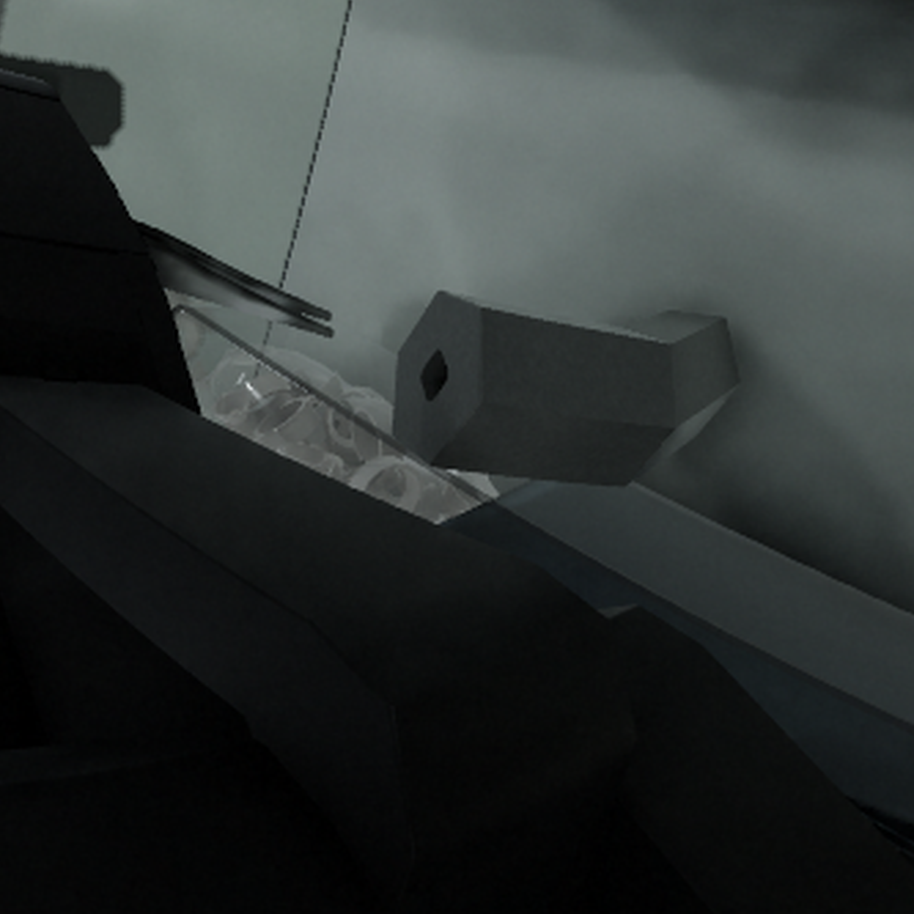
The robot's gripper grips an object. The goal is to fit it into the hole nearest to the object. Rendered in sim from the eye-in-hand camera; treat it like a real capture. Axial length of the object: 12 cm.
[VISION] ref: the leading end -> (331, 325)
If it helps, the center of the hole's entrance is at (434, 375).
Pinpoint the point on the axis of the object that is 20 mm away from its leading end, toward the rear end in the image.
(235, 289)

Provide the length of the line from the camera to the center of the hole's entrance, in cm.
17.9 cm

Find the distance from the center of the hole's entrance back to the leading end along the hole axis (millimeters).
19.1

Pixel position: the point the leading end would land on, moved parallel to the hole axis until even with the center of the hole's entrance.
(419, 343)

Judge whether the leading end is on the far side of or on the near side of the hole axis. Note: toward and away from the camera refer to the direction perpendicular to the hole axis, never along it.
far side

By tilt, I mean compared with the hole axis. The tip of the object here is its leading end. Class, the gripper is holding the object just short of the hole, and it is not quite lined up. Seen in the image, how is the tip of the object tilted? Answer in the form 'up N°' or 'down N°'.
down 6.9°

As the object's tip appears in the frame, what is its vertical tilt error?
Tip tilted down

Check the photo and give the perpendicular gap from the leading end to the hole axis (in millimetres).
10.2
